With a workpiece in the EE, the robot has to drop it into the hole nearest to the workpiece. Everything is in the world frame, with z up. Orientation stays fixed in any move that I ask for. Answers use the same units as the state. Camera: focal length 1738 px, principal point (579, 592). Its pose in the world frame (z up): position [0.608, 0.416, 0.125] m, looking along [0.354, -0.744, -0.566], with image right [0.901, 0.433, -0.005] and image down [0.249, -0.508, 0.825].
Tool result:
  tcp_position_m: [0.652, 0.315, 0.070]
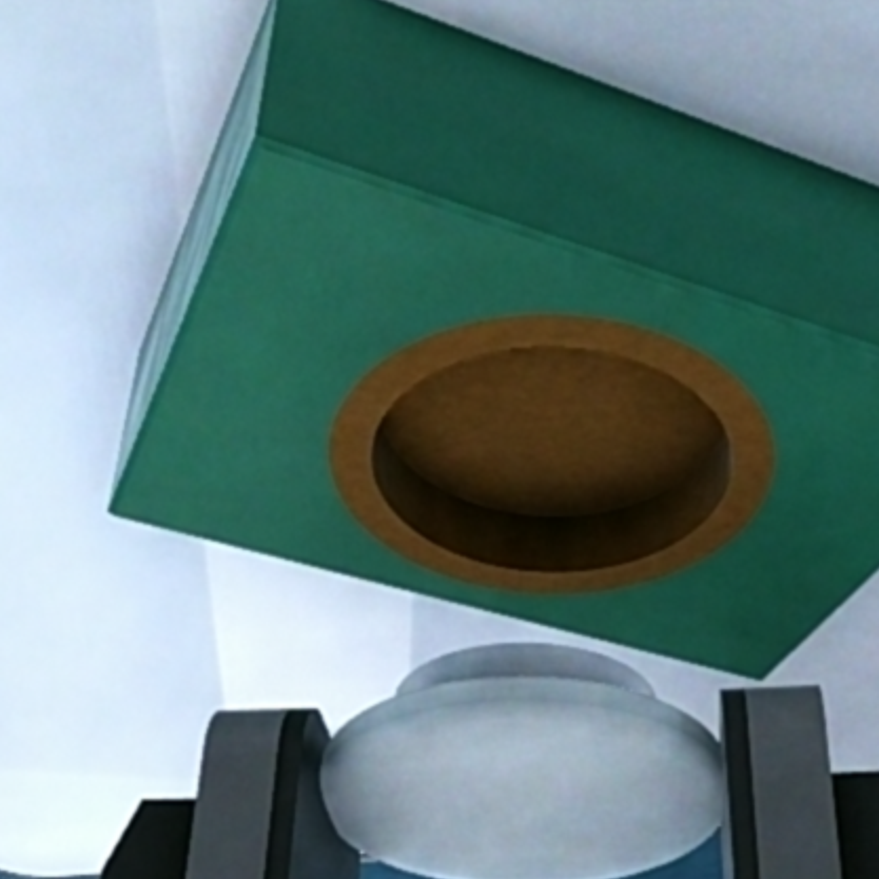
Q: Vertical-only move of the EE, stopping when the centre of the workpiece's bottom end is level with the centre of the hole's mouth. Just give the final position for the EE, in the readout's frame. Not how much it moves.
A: [0.652, 0.315, 0.037]

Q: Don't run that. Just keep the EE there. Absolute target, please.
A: [0.652, 0.315, 0.070]
